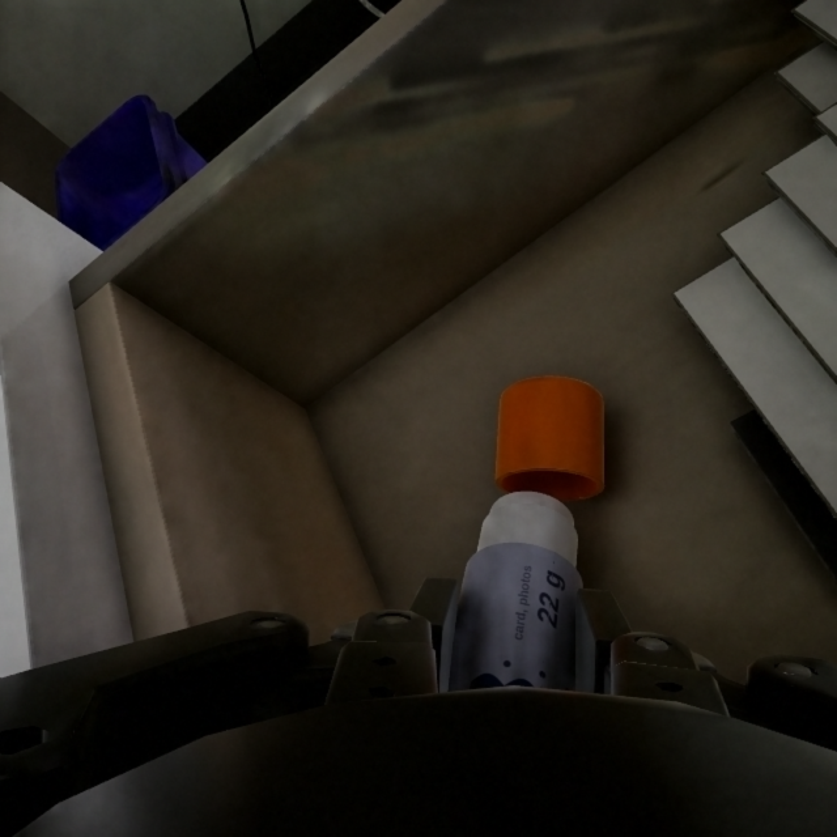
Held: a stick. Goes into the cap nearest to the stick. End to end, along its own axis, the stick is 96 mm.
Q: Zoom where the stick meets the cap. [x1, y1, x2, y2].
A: [340, 467, 710, 837]
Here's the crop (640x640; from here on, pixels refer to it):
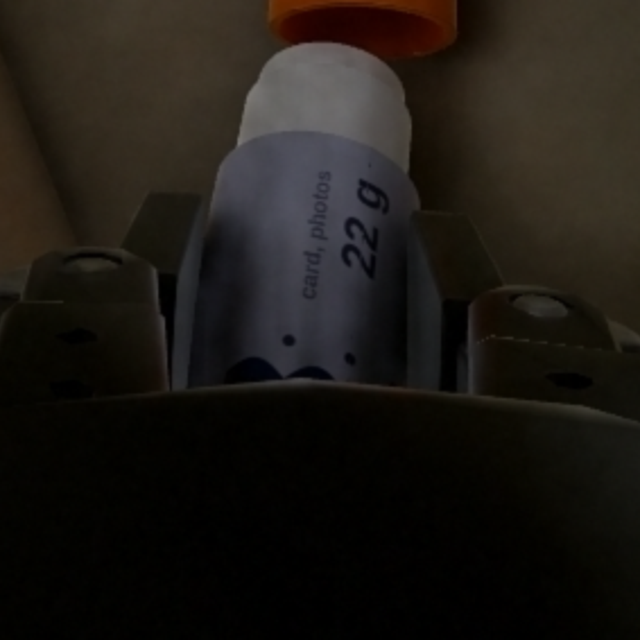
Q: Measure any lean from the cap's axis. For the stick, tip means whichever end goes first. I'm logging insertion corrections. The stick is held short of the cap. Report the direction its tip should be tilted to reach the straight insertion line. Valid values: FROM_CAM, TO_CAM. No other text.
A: TO_CAM
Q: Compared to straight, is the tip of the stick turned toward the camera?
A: No
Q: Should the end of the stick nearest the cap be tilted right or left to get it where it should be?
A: left
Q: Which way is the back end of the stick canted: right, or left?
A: It's canted left.
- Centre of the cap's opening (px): (361, 33)
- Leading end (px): (330, 93)
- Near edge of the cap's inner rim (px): (363, 6)
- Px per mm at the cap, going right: 7.0
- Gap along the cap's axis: 0.91 cm
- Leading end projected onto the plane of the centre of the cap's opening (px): (332, 32)
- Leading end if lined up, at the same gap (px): (359, 94)
